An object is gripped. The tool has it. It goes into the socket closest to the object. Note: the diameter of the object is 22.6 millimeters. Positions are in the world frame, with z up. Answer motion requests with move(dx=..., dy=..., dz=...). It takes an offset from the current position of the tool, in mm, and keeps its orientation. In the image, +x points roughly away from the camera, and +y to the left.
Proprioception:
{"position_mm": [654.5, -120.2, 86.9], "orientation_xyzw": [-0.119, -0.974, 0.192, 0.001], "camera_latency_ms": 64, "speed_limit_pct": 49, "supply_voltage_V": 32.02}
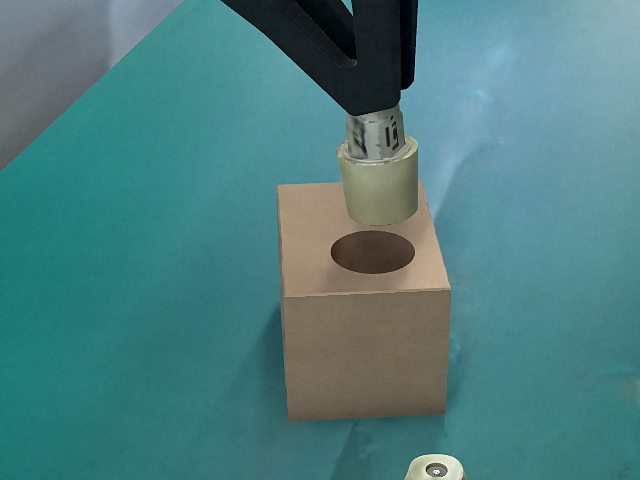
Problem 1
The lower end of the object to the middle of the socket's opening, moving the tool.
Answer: move(dx=-5.6, dy=2.2, dz=-10.5)
